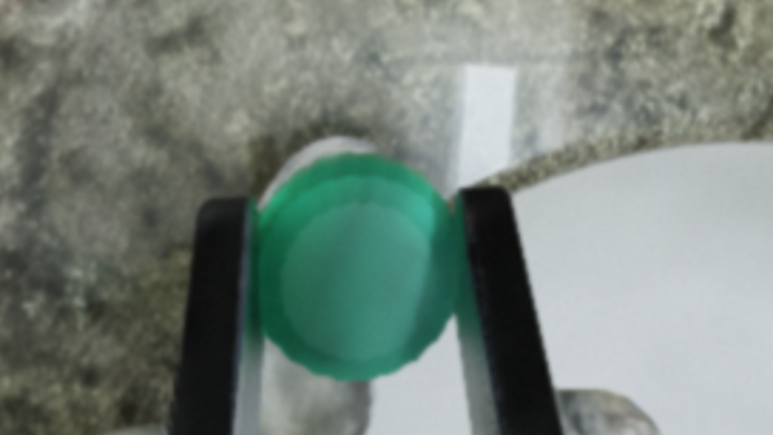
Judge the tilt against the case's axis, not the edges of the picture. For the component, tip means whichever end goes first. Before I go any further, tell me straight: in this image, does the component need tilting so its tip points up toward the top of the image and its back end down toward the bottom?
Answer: No
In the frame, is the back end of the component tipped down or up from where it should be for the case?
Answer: down
